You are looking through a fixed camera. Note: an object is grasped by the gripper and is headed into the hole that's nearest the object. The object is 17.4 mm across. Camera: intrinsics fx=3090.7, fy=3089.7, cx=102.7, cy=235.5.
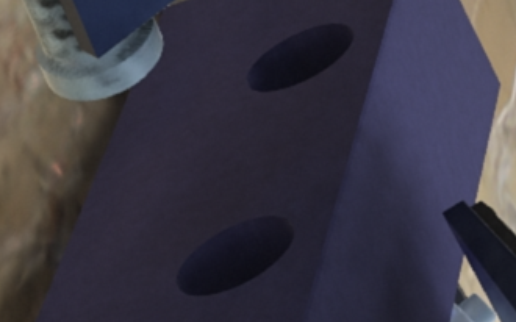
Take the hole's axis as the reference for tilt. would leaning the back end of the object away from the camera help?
yes
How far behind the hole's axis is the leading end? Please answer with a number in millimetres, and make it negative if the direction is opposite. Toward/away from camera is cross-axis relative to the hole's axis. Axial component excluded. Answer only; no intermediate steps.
7.1
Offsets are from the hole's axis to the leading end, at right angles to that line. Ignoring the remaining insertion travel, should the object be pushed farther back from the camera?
No.
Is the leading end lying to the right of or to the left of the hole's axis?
Left
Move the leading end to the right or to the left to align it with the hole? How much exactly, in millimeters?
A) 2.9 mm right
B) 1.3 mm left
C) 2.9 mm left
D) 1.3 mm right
A
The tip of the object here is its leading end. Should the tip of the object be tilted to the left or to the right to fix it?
The tip should be tilted to the right.
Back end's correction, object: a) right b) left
b
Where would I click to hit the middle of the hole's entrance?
[235, 255]
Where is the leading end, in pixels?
[105, 61]
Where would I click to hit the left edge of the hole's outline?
[177, 287]
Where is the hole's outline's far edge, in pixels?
[221, 231]
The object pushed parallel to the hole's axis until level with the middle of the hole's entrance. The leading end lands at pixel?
[207, 246]
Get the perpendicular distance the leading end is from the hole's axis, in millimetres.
7.7
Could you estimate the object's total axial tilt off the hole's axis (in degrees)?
15
